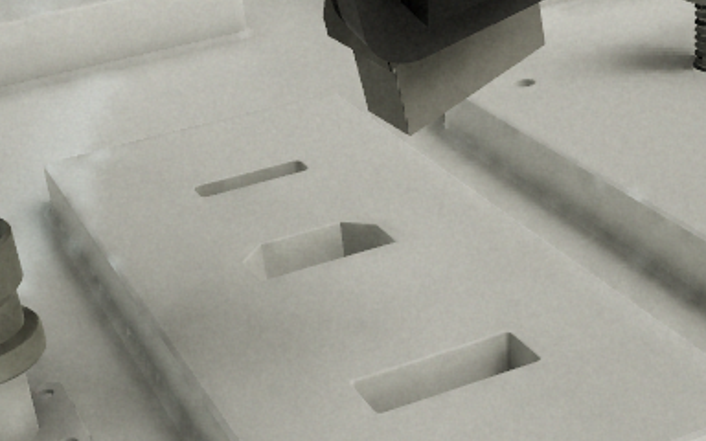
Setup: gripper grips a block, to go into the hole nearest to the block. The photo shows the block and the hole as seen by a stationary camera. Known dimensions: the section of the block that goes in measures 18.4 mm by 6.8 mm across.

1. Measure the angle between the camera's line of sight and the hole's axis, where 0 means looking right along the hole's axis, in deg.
59.1°

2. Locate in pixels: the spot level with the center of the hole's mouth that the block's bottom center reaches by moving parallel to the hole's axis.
(479, 338)

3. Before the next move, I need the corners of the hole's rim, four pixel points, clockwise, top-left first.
(349, 381), (508, 330), (542, 358), (377, 413)

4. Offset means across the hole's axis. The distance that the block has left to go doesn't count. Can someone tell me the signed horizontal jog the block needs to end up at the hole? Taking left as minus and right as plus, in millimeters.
-4 mm

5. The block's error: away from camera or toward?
Away from the camera.

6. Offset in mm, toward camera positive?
-6 mm

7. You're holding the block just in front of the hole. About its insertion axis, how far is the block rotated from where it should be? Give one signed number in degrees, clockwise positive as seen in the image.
-12.2°

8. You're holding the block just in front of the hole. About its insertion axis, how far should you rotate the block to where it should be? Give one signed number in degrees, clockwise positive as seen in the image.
+12.2°

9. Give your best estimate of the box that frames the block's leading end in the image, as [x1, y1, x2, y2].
[367, 21, 546, 136]

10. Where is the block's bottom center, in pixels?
(457, 77)

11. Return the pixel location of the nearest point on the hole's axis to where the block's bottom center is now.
(419, 102)

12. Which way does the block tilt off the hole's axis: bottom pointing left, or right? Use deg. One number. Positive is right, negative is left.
5.6

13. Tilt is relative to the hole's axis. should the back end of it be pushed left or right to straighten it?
right

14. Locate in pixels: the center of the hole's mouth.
(445, 369)

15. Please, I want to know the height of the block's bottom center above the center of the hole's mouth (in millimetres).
31 mm

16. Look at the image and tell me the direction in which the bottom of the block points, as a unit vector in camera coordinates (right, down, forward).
[0.20, 0.70, 0.68]

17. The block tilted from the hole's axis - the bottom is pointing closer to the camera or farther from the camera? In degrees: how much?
Farther, 16.6°
